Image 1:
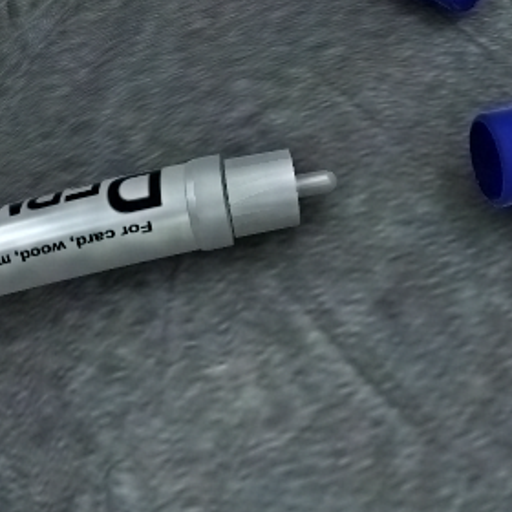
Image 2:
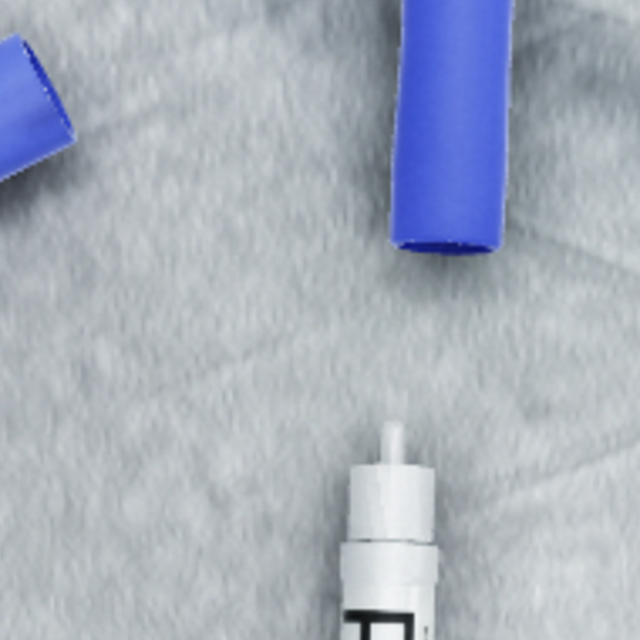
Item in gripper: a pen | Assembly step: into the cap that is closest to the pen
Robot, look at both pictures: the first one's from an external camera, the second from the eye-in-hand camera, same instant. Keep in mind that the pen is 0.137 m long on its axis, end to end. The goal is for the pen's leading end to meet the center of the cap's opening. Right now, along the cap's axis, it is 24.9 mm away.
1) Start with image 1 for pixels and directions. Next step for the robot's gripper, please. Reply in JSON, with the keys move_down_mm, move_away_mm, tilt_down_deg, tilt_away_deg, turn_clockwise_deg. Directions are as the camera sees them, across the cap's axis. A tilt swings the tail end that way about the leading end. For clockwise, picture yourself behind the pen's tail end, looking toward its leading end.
{"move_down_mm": 3.0, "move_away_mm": -6.4, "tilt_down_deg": 5, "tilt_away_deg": 7, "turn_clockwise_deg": 0}
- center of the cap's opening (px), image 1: [485, 161]
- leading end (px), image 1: [336, 179]
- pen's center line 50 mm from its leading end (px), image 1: [60, 235]
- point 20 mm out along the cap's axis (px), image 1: [371, 189]
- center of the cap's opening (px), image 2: [445, 248]
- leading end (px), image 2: [394, 418]
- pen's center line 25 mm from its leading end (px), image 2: [389, 582]
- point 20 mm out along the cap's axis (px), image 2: [438, 387]
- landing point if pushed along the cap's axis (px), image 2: [401, 248]
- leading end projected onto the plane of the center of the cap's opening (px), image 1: [470, 147]

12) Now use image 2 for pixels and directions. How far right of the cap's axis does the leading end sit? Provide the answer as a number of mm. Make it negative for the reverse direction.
-6.5

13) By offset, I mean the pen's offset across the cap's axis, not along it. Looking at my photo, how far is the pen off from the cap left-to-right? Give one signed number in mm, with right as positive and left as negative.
-6.5 mm

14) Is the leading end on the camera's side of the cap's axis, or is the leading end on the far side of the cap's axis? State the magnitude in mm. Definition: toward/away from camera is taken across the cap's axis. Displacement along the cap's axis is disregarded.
far side, 2.7 mm
